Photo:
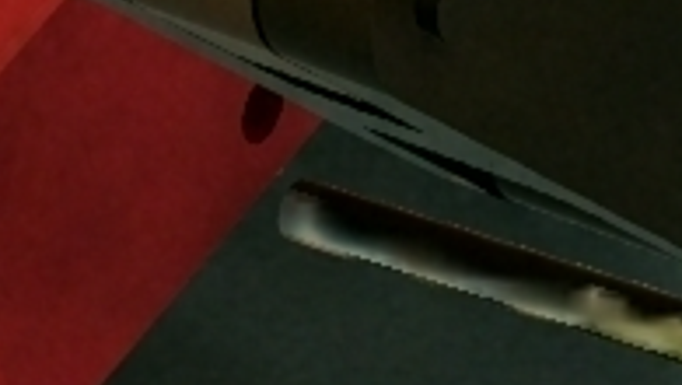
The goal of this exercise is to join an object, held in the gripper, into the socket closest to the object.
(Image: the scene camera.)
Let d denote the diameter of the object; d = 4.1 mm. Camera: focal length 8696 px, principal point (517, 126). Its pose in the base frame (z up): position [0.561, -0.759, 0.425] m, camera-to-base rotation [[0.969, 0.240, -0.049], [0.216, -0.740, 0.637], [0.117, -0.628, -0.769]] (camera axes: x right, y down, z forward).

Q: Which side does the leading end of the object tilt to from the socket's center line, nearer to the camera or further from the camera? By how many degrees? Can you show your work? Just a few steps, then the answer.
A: If it were straight, the object would be seen about 61° from end-on
It's seen about 56° from end-on
Its rear end leans 61 - 56 = 5° nearer to the camera, so its leading end points further from the camera
Final answer: further, 5 deg

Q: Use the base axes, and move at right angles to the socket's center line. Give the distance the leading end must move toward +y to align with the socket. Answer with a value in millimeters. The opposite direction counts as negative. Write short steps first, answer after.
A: Move toward the bottom of the picture ≈ -5.4 mm, along [-0.08, -0.78, -0.62]
Move further from the camera ≈ -1.7 mm, along [0.42, 0.54, -0.73]
y: -5.4 × -0.78 + -1.7 × 0.54 = 3.3 mm
Final answer: 3.3

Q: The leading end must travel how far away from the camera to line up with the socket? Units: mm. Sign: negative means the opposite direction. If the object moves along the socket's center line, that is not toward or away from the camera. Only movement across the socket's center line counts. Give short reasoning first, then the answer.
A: Leading end at (297, 209), socket at (263, 108)
Gap along the axis ≈ 3.8 mm
Pushed straight in, it lands at (248, 192)
Its miss has a component of 12.7 px further from the camera
Scale that way ≈ 7.56 px/mm
Offset = 12.7 / 7.56 = 1.7 mm
Final answer: -1.7

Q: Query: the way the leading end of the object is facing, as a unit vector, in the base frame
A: [-0.87, 0.35, -0.36]

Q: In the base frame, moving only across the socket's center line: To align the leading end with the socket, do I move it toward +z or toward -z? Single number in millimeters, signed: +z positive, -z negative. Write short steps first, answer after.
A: Move toward the bottom of the picture ≈ -5.4 mm, along [-0.08, -0.78, -0.62]
Move further from the camera ≈ -1.7 mm, along [0.42, 0.54, -0.73]
z: -5.4 × -0.62 + -1.7 × -0.73 = 4.6 mm
Final answer: 4.6

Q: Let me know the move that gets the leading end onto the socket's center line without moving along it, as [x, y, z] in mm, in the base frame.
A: [-0.3, 3.3, 4.6]

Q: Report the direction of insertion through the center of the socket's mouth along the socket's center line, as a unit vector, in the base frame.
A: [-0.91, 0.31, -0.28]
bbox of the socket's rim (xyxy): [242, 72, 283, 144]
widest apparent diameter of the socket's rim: 75 px
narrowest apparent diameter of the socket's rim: 36 px
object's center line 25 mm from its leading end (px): (612, 309)
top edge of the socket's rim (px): (274, 73)
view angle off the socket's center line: 61 deg
